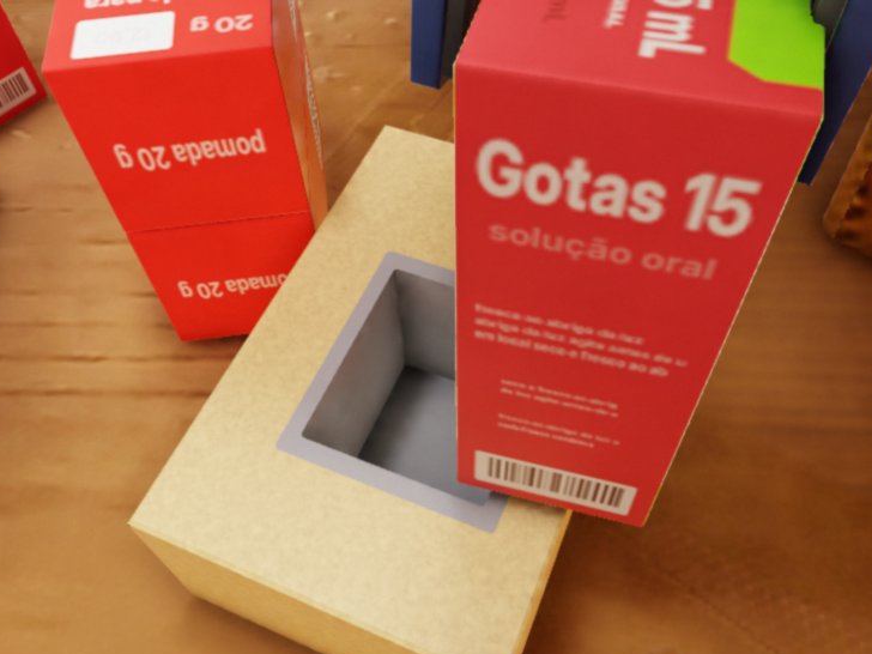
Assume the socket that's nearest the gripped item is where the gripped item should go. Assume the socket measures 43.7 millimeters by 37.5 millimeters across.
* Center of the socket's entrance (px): [435, 376]
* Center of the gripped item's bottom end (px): [567, 412]
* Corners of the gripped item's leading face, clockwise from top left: [504, 314], [669, 347], [643, 529], [455, 483]
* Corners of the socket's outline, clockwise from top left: [394, 268], [560, 321], [483, 507], [299, 436]
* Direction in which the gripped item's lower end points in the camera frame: [0.04, 0.58, 0.81]
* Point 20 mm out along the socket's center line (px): [431, 318]
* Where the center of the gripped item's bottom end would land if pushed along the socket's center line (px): [566, 418]
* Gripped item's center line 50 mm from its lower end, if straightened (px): [606, 238]

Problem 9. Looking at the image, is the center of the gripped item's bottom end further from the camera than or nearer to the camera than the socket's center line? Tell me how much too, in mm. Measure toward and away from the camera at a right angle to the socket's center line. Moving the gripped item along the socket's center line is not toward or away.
Nearer, 6.9 mm

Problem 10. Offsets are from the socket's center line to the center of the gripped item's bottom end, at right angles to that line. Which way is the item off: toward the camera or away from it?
Toward the camera, 6.9 mm.

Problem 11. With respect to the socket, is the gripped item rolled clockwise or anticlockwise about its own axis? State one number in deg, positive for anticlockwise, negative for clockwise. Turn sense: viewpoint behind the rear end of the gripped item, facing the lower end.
7

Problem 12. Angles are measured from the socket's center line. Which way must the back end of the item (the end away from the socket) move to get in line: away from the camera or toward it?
Toward it

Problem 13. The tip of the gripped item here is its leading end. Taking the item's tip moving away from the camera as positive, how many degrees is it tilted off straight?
-3°

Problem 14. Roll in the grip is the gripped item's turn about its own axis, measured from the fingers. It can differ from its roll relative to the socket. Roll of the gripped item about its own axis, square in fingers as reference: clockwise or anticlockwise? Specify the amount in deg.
Anticlockwise, 7 degrees
